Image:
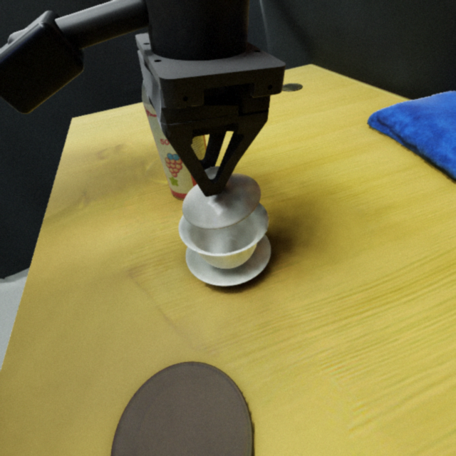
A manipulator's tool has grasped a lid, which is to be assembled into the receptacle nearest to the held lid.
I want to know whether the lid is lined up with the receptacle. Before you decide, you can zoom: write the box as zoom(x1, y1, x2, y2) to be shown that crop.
zoom(140, 110, 320, 290)
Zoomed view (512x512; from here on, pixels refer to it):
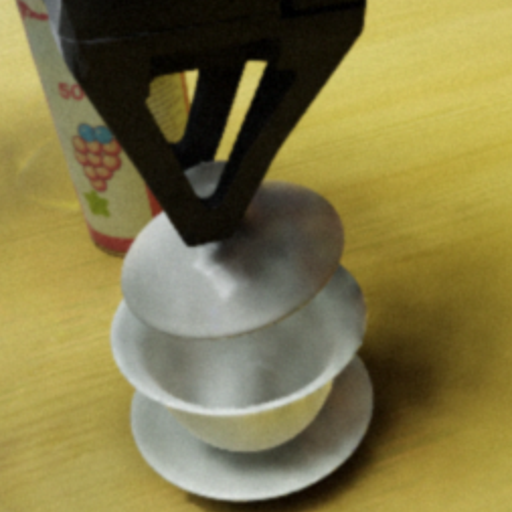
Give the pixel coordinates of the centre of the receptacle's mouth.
(237, 316)
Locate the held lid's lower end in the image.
(231, 255)
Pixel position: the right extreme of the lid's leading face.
(342, 225)
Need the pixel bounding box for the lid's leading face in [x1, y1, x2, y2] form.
[122, 183, 345, 341]
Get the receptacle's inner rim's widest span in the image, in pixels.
240 px
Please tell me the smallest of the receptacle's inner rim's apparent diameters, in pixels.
160 px
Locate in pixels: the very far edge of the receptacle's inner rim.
(226, 244)
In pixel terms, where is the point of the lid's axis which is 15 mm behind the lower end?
(219, 220)
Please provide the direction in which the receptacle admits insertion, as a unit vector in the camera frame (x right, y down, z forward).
[0.11, 0.72, 0.69]
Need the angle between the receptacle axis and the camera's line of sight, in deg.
48 deg
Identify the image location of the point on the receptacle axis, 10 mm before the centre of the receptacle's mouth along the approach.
(234, 293)
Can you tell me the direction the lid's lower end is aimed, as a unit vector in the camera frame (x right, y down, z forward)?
[0.23, 0.66, 0.72]
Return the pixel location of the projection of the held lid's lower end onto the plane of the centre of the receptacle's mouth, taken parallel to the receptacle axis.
(239, 306)
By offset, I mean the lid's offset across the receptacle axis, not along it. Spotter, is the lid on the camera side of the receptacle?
No
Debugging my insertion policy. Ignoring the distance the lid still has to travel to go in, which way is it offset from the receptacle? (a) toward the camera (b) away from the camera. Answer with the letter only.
b
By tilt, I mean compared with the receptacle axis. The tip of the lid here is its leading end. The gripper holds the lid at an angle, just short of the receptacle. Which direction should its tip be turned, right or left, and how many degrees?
Left, 8 degrees
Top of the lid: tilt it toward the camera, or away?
Away
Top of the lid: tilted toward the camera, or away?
Toward
